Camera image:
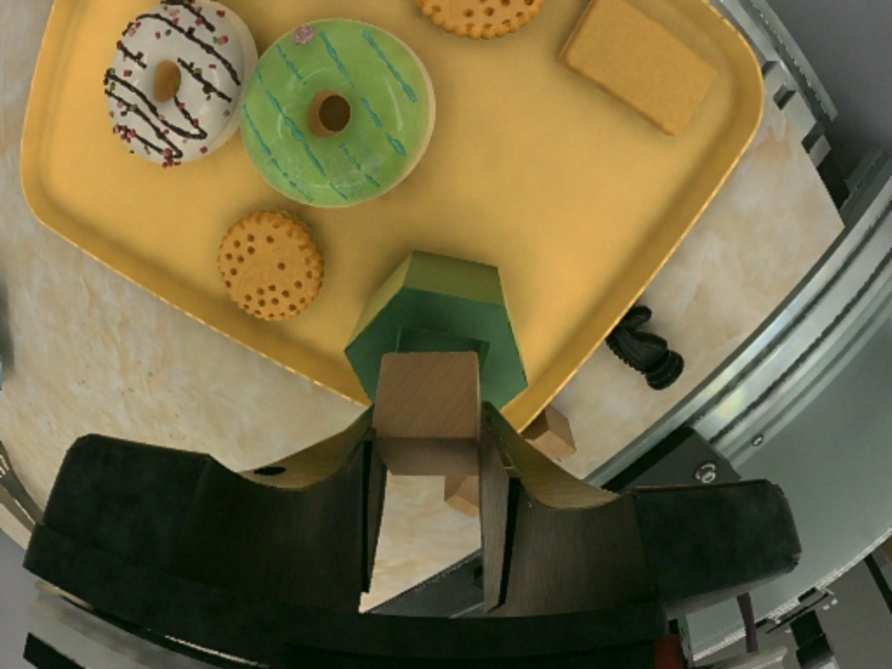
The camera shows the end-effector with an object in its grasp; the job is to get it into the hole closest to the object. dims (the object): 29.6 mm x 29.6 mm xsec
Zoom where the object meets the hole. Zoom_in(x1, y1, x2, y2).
zoom_in(370, 220, 630, 480)
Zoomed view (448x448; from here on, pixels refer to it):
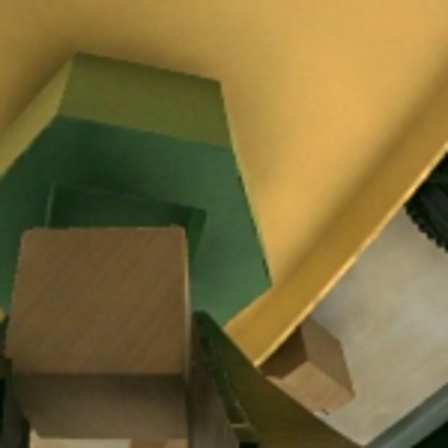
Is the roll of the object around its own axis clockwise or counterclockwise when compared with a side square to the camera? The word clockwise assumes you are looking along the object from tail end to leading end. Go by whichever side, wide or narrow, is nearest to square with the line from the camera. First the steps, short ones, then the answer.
Across its leading end, its midline runs from (38, 272) to (187, 270)
Square to the camera, that would run from (36, 265) to (187, 277)
So it's rolled about 9° counterclockwise
=> counterclockwise
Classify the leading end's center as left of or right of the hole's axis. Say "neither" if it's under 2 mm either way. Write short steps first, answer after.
Leading end at (112, 271), hole at (116, 259)
Gap along the axis ≈ 10.7 mm
Pushed straight in, it lands at (115, 241)
Its miss has a component of 2.6 px left
Scale that way ≈ 4.78 px/mm
Offset = 2.6 / 4.78 = 0.5 mm
=> neither
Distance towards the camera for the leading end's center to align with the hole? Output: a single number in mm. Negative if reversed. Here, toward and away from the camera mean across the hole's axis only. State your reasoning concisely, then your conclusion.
Leading end at (112, 271), hole at (116, 259)
Gap along the axis ≈ 10.7 mm
Pushed straight in, it lands at (115, 241)
Its miss has a component of 17.6 px towards the camera
Scale that way ≈ 3.95 px/mm
Offset = 17.6 / 3.95 = 4.5 mm
=> -4.5
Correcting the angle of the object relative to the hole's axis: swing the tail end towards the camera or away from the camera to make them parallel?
towards
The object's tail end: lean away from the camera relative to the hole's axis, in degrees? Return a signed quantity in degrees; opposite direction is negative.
21
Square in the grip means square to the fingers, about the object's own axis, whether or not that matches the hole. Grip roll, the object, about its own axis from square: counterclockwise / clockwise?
counterclockwise
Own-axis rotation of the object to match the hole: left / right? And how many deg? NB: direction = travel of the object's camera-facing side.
16 degrees right
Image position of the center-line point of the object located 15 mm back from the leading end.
(107, 339)
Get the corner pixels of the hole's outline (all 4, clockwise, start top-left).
(52, 179), (208, 210), (172, 329), (32, 303)
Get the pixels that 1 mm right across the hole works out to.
4.7
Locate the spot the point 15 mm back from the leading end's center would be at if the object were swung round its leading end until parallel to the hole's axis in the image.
(107, 320)
